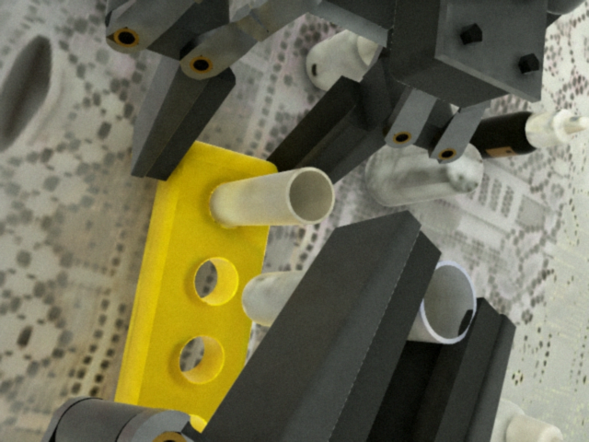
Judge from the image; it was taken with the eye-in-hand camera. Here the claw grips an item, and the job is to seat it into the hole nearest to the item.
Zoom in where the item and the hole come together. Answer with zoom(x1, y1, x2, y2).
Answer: zoom(190, 220, 320, 350)
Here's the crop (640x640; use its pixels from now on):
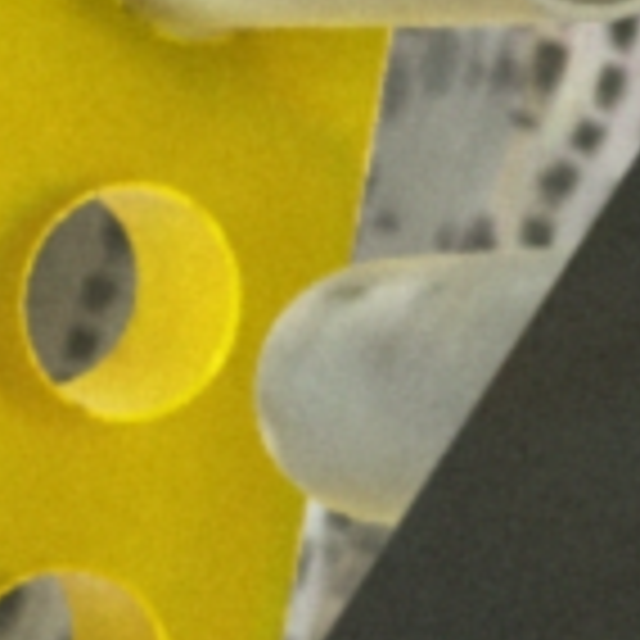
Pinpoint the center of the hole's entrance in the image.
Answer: [132, 302]
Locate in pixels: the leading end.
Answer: [335, 390]
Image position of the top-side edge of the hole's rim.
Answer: [157, 190]
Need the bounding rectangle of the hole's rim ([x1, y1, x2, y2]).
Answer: [26, 189, 235, 414]
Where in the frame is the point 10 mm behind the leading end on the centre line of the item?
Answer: [421, 391]
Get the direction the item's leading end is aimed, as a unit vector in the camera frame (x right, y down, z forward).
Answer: [-0.56, 0.10, 0.82]
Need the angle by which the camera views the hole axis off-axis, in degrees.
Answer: 24
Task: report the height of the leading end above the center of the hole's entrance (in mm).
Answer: 30.0
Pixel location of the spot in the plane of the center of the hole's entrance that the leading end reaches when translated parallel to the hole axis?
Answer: [145, 346]
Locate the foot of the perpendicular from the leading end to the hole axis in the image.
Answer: [321, 340]
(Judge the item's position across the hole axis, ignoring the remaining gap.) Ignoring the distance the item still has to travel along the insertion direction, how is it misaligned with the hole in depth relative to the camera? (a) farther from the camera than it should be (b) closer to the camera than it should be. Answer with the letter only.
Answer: a
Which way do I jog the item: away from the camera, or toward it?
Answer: toward
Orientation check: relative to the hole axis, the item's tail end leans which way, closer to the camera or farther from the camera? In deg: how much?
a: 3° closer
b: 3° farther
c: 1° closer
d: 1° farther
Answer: b
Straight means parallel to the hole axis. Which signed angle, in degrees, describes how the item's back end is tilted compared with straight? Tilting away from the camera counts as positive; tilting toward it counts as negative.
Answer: +3°
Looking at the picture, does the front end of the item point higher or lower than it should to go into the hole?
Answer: lower
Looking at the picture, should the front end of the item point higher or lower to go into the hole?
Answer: higher
